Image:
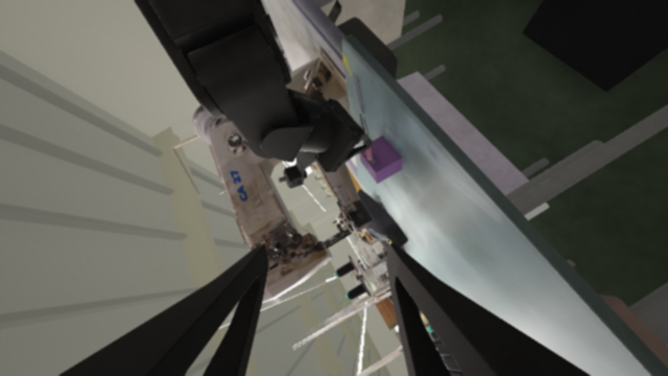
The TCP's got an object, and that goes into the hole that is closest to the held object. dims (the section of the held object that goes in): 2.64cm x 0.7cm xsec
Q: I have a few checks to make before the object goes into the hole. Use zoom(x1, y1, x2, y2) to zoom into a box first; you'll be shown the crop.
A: zoom(310, 100, 420, 210)
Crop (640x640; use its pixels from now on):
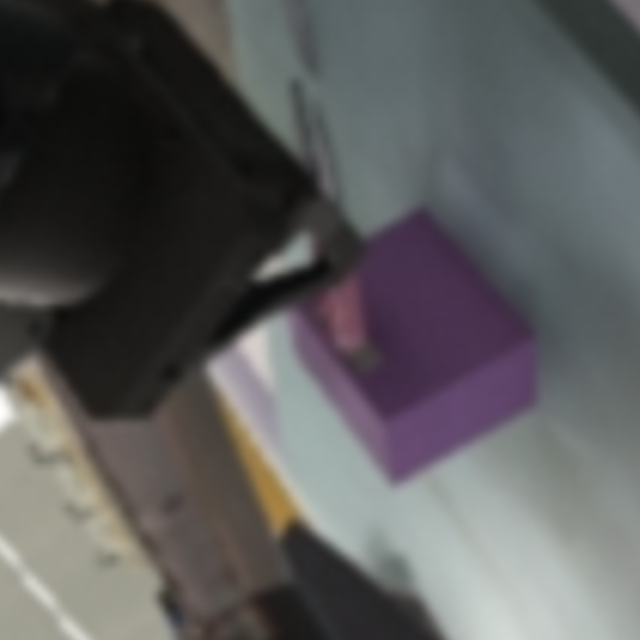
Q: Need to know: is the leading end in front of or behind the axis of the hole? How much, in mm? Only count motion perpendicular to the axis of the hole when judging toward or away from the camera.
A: Hard to tell from this view: somewhere between 4.0 mm in front and 6.0 mm behind. I'd look again from closer, or from another side.
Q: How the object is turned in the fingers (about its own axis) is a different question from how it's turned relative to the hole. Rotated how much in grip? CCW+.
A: -14°
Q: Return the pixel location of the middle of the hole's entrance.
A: (345, 335)
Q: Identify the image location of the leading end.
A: (345, 331)
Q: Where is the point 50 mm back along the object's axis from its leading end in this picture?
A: (326, 231)
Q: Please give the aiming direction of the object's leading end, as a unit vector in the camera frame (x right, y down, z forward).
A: [0.25, 0.46, 0.85]
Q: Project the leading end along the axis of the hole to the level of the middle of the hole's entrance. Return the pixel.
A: (345, 333)
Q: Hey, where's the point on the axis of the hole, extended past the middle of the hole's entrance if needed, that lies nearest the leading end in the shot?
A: (344, 332)
